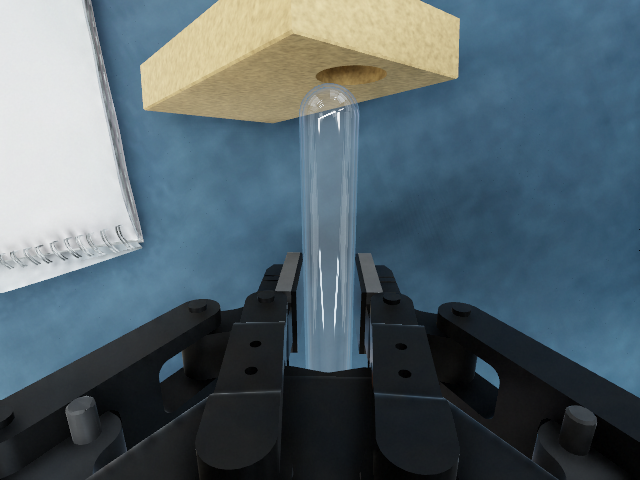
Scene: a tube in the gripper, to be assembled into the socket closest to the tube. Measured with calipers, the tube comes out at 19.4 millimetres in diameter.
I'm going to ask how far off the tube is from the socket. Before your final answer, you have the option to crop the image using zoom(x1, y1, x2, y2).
zoom(170, 40, 490, 360)
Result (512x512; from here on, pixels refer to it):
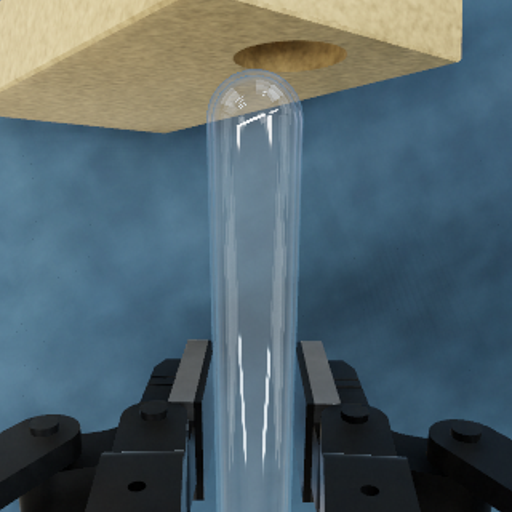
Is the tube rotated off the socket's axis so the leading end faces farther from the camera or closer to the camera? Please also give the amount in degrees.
closer, 16°
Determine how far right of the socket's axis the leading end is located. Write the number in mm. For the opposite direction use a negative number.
-6.7
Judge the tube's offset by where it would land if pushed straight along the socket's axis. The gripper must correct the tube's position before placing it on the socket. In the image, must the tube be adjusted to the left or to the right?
To the right
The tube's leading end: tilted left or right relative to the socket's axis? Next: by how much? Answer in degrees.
right, 1°
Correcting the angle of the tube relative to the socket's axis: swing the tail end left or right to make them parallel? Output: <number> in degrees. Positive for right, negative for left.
1
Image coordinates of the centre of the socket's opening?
[289, 57]
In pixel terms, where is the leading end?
[254, 69]
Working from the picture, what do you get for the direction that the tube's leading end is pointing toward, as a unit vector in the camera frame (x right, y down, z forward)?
[-0.01, -0.92, -0.40]
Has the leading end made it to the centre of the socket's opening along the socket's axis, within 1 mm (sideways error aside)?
yes
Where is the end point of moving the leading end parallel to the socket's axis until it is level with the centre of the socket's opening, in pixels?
[254, 64]
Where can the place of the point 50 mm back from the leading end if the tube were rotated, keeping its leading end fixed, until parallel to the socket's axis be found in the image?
[258, 323]
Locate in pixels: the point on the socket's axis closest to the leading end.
[289, 62]
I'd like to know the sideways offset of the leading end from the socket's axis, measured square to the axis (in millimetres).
7.7 mm
